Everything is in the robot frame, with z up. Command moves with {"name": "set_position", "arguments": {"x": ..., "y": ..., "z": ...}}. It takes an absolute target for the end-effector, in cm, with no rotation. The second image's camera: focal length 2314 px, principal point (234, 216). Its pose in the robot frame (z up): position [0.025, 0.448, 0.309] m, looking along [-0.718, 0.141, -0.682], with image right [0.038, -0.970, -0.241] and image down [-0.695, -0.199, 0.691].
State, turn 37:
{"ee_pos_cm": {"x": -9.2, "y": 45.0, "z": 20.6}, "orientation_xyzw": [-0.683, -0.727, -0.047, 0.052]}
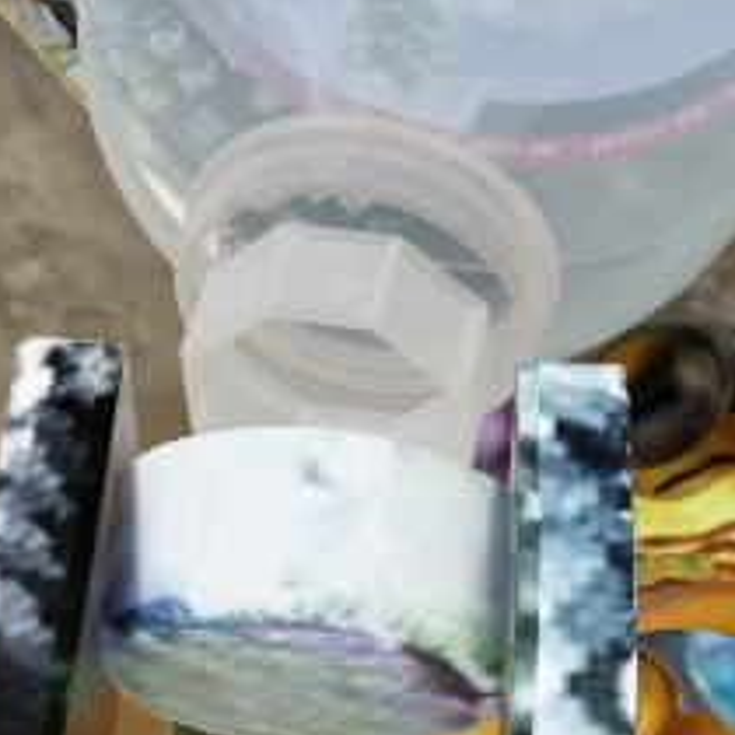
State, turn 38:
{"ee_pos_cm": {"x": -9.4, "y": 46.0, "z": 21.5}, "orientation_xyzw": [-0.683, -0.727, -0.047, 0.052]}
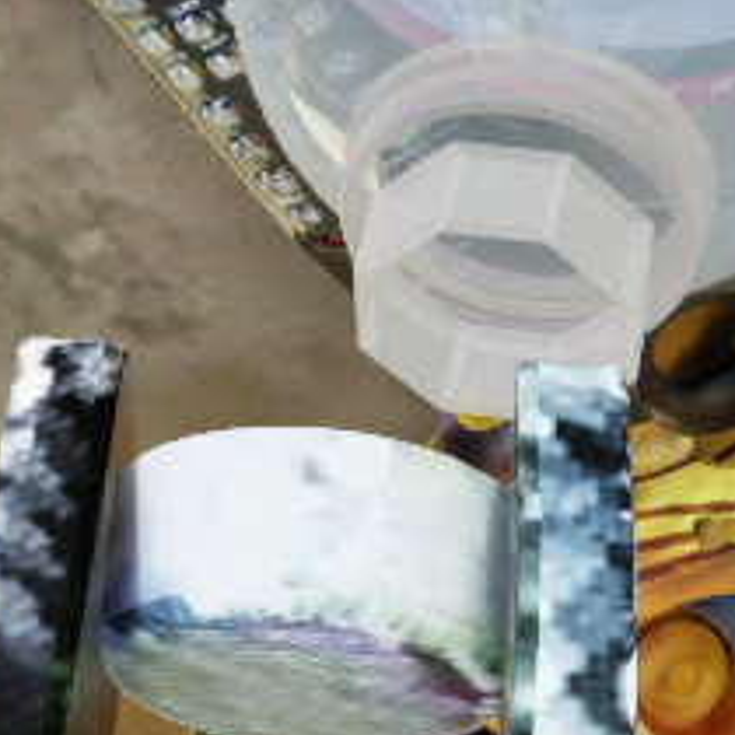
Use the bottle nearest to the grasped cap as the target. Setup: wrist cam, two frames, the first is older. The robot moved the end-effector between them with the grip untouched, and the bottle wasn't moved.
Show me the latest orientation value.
[-0.683, -0.727, -0.047, 0.052]
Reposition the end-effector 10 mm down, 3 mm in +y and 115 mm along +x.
{"name": "set_position", "arguments": {"x": 2.1, "y": 46.3, "z": 20.5}}
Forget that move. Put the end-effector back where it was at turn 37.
{"name": "set_position", "arguments": {"x": -9.2, "y": 45.0, "z": 20.6}}
